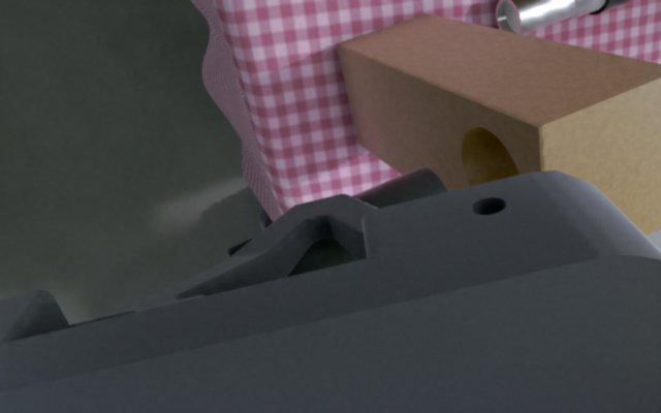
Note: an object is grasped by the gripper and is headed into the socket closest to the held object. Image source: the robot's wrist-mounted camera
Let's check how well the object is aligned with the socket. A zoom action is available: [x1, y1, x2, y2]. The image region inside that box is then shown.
[170, 23, 560, 413]
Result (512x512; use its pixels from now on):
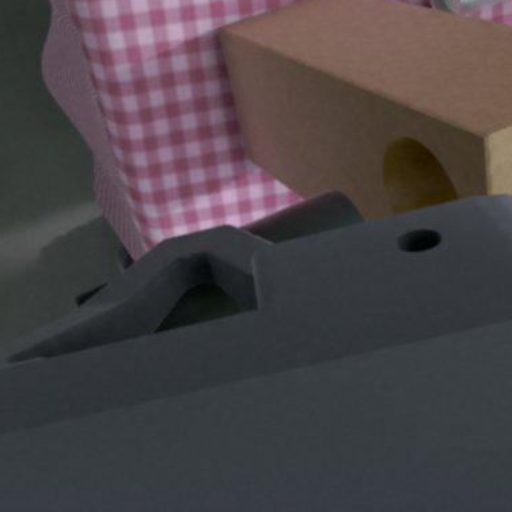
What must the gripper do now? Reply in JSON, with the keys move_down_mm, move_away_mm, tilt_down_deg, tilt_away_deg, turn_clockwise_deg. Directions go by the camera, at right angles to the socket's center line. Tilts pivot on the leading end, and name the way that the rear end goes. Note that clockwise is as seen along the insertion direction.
{"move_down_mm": -1.7, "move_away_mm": -3.1, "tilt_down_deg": -1, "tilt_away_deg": 0, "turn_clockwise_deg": 0}
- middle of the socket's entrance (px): (420, 200)
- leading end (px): (349, 239)
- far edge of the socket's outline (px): (393, 212)
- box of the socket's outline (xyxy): [382, 136, 464, 262]
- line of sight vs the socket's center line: 62°
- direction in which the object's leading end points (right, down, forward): [0.90, -0.38, 0.23]
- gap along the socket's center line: 15.8 mm
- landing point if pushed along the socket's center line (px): (417, 211)
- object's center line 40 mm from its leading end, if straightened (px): (160, 318)
